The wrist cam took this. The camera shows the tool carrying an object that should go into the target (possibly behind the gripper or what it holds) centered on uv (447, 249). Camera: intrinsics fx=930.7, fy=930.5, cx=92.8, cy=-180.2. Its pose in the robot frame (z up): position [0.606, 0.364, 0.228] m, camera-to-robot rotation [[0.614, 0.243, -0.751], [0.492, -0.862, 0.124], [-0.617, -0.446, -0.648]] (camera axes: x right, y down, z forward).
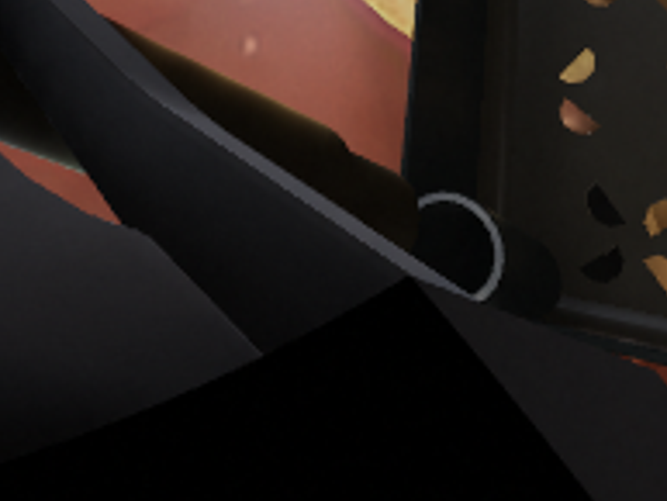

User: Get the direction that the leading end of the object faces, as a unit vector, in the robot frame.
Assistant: [0.20, 0.02, -0.98]

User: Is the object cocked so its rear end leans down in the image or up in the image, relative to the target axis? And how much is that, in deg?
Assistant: 1° up

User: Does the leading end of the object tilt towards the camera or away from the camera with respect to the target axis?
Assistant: towards

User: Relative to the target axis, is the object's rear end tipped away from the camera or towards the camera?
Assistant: away

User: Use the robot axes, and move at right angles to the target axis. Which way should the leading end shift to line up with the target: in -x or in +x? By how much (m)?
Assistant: 0.000 m
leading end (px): [379, 218]
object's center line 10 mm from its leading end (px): [337, 200]
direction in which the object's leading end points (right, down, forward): [0.74, 0.47, 0.49]
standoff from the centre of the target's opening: 0.026 m
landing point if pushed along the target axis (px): [448, 246]
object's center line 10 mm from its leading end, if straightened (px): [349, 206]
